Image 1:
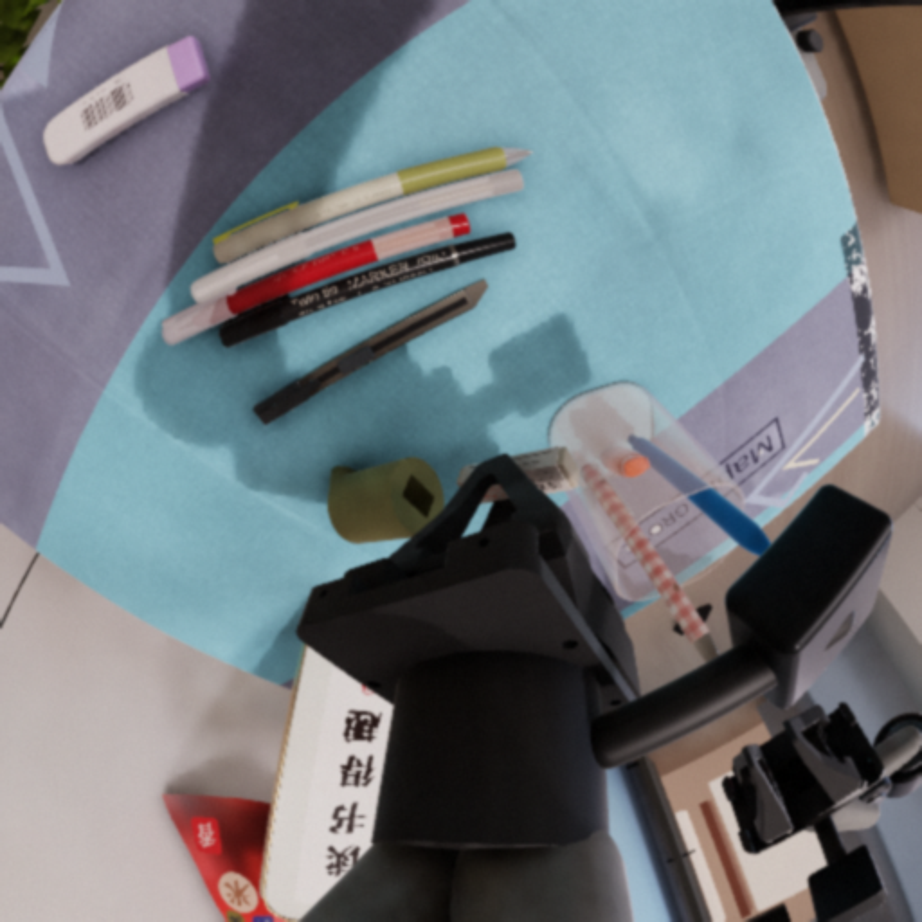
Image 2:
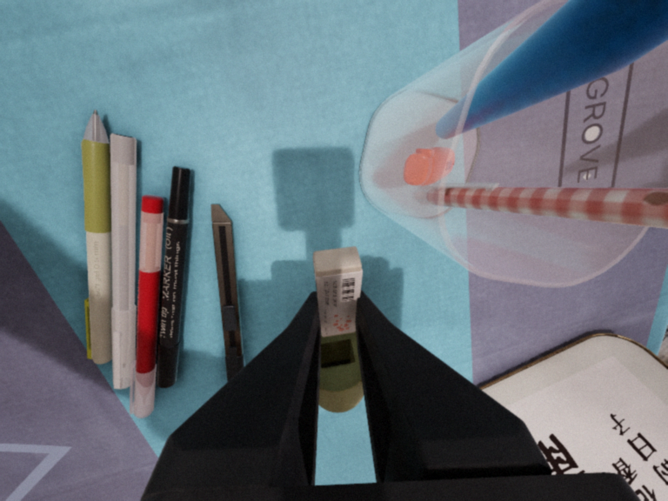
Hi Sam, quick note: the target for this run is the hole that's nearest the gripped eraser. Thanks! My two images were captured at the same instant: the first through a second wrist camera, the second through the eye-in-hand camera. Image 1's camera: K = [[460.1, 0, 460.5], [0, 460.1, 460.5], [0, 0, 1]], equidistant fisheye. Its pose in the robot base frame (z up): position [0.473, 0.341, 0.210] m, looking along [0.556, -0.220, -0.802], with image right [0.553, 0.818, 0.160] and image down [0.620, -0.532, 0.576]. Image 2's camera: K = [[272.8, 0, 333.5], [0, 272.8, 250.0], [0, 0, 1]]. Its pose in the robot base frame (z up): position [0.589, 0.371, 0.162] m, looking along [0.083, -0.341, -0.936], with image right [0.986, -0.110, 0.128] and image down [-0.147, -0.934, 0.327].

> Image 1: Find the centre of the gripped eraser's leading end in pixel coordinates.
(467, 485)

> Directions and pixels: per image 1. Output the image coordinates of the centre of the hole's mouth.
(419, 496)

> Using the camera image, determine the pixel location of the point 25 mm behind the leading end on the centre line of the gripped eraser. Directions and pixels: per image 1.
(515, 477)

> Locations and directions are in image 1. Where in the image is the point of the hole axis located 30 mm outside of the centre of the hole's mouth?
(469, 486)

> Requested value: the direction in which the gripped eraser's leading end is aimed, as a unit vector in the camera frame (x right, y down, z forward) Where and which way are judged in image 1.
[-0.81, 0.17, 0.57]

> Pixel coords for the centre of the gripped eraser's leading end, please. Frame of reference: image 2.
(337, 326)

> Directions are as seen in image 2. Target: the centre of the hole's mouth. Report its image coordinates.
(335, 353)

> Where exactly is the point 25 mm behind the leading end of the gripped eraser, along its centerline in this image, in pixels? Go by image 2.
(337, 298)

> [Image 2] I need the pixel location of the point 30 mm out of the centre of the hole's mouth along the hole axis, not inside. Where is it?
(333, 328)

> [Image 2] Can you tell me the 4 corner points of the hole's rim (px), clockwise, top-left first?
(316, 344), (350, 338), (355, 362), (319, 368)

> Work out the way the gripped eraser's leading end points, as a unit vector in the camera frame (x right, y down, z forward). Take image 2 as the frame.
[0.01, 0.66, 0.75]

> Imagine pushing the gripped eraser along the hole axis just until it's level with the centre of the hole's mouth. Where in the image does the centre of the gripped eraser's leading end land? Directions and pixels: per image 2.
(338, 348)

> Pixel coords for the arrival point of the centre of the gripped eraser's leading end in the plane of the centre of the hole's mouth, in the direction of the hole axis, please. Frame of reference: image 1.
(423, 494)

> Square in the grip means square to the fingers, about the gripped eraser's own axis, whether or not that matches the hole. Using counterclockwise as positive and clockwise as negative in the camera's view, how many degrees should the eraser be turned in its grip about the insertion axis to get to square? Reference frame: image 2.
-7°

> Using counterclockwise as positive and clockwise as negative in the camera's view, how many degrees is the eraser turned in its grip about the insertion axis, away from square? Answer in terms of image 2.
+7°

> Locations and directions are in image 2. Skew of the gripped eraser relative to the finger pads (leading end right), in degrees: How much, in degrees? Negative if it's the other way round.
-1

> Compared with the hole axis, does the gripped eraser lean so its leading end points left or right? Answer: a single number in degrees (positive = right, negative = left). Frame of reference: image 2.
-1

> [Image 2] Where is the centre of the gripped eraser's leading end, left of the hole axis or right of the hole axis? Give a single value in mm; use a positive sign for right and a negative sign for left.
1.8

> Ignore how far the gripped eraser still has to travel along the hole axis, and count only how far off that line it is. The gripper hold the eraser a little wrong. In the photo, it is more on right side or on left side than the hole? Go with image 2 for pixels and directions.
Right side

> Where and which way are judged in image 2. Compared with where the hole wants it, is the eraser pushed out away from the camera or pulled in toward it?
Pushed out

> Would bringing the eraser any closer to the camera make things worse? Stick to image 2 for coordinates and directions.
No

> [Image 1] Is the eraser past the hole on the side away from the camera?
Yes
